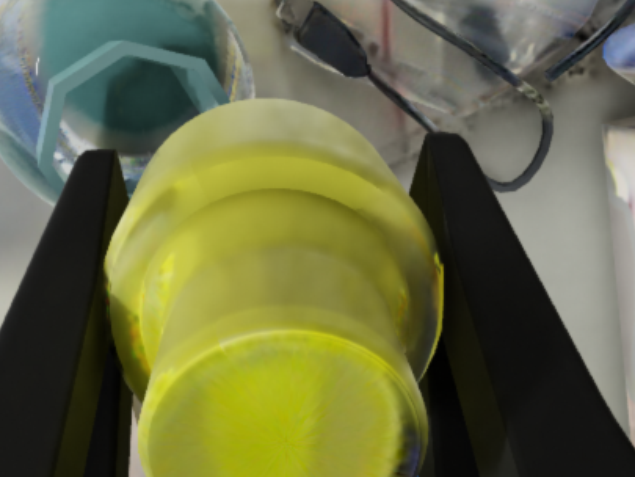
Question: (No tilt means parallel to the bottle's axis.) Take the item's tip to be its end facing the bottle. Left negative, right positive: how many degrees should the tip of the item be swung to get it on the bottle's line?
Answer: -12°
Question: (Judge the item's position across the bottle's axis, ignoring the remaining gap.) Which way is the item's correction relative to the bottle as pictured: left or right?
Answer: Left
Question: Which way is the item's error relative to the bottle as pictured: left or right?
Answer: Right
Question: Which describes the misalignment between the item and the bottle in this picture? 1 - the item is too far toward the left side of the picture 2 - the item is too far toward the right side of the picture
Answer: 2
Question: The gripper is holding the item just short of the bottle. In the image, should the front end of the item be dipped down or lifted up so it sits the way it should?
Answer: down
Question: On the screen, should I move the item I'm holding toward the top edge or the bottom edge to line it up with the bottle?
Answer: top
